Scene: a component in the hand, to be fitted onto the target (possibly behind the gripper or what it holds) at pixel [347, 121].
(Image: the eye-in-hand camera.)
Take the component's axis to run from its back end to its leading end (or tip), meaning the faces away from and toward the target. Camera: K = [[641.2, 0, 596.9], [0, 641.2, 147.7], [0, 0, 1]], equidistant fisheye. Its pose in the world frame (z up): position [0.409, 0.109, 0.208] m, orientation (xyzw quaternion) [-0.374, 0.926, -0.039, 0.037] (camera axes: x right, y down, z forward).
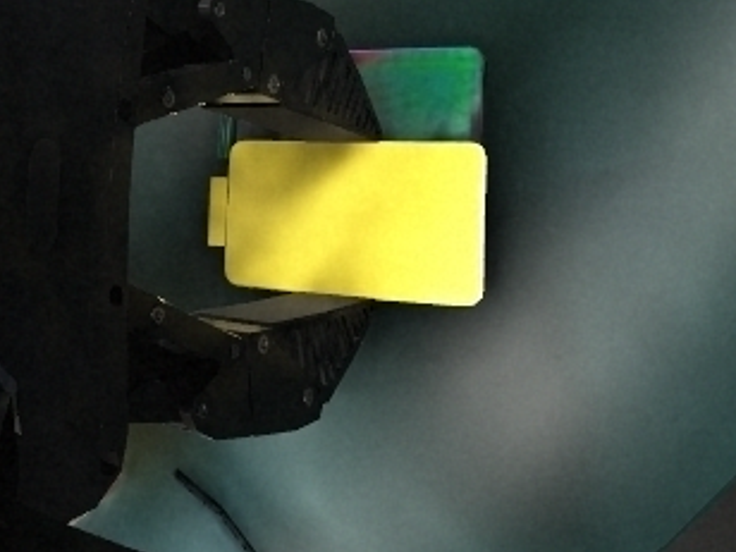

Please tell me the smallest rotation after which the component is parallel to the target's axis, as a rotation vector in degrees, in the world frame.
[-1, -2, 0]
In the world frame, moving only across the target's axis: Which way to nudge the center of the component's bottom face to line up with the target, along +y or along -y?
-y
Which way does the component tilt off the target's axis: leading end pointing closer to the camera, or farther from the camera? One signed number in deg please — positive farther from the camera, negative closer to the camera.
-1
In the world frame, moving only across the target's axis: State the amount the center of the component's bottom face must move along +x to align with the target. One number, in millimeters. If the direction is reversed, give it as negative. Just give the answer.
24.6
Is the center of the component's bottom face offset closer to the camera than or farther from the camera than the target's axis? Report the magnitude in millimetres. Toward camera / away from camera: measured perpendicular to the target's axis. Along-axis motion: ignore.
7.1 mm closer
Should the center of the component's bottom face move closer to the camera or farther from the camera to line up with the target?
farther
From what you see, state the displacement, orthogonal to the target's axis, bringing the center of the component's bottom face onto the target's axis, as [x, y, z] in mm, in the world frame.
[24.6, -21.7, 0.0]
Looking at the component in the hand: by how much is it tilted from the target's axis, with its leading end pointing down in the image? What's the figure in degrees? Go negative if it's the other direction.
1
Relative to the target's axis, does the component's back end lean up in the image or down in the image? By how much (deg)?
1° up
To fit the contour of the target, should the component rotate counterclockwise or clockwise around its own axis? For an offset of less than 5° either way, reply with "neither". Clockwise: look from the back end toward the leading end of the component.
neither
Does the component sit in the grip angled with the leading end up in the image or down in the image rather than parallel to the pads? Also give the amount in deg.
Hard to tell from this view: somewhere between 56° up and 9° down. A closer look or another angle would help.
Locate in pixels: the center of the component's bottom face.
(344, 218)
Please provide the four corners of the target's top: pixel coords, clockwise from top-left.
(240, 55), (484, 45), (480, 199), (231, 192)
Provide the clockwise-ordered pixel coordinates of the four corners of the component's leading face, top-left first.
(232, 140), (487, 142), (483, 306), (226, 284)
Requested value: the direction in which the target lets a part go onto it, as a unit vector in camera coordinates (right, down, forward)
[0.04, 0.10, 0.99]
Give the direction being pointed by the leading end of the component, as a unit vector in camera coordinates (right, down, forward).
[0.05, 0.13, 0.99]
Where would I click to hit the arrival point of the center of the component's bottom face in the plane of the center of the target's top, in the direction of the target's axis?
(351, 218)
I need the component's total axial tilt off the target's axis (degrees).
2
